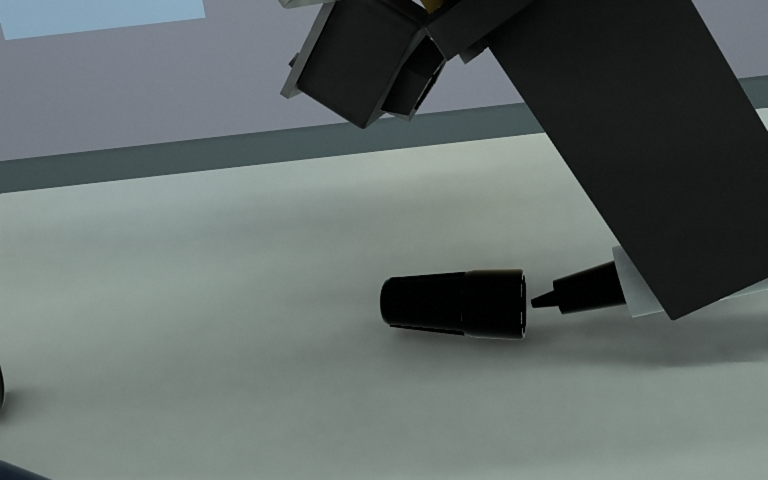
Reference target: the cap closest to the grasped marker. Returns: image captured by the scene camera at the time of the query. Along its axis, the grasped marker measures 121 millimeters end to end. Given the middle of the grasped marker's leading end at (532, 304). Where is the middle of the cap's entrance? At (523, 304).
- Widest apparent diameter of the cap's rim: 60 px
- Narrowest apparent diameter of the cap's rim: 5 px
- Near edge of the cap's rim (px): (521, 304)
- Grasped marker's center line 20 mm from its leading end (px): (622, 281)
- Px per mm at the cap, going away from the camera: 0.4
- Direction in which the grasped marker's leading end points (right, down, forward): [-0.89, 0.27, 0.36]
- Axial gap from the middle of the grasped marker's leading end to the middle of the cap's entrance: 2 mm
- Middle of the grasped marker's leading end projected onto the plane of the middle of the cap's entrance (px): (523, 303)
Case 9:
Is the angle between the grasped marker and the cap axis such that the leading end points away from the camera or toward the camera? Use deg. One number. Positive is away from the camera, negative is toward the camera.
7
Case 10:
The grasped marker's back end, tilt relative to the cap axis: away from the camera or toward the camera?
Toward
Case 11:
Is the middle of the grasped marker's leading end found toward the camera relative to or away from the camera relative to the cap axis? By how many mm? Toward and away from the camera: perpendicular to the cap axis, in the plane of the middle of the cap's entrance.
Hard to tell from this view: somewhere between 4 mm toward and 8 mm away. A closer look or another angle would help.
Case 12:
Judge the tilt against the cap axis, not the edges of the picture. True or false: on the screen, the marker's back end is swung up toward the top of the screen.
True
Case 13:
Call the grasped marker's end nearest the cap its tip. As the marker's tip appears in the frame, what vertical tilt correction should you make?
Tip tilted up
